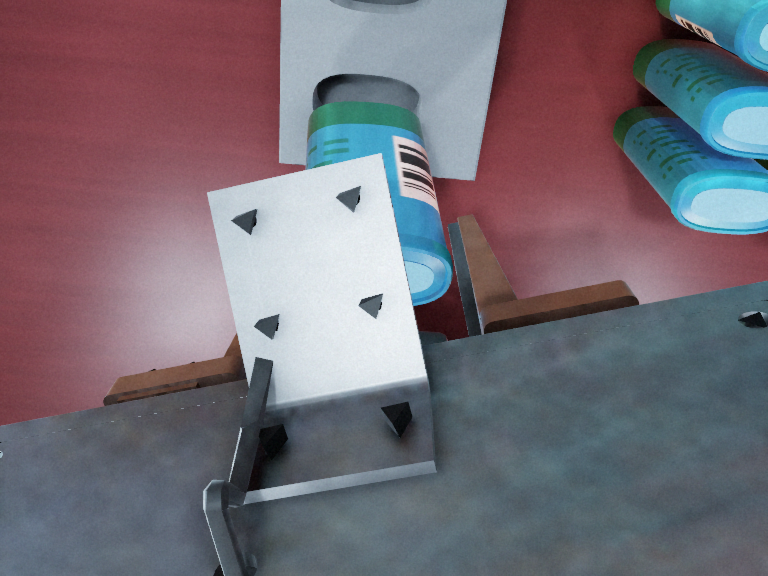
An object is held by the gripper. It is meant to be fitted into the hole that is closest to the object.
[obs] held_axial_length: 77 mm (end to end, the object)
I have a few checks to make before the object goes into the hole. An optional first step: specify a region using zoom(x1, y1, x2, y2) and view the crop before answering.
zoom(260, 0, 480, 220)
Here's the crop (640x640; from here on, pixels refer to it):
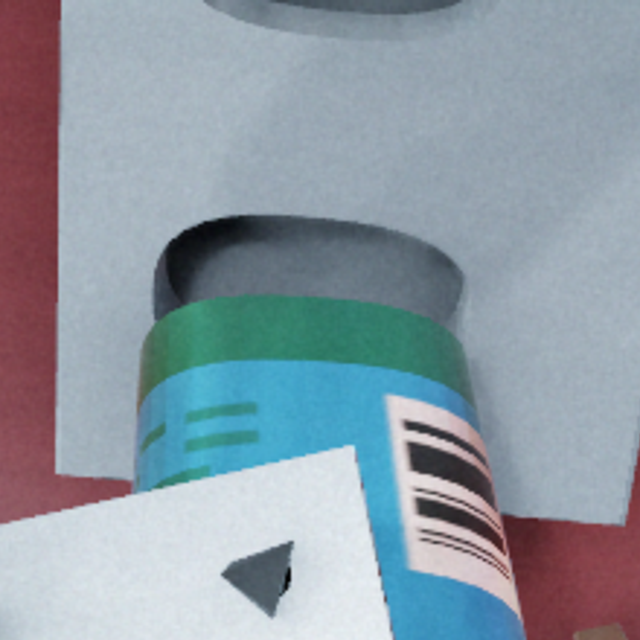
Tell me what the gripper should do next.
Tilt the object's rear end 5° left and 9° towards the camera, pivoting on its leading end. Shift the object 2.7 mm towards the camera. Then slide it straight in.
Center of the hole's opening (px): (311, 306)
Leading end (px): (305, 379)
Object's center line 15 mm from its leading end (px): (310, 445)
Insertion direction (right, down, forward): [0.01, -0.53, 0.85]
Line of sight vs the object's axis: 29°
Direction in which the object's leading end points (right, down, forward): [-0.06, -0.67, 0.74]
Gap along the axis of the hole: 19.7 mm
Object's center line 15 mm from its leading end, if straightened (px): (300, 424)
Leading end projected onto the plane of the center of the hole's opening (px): (310, 327)
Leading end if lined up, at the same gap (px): (306, 356)
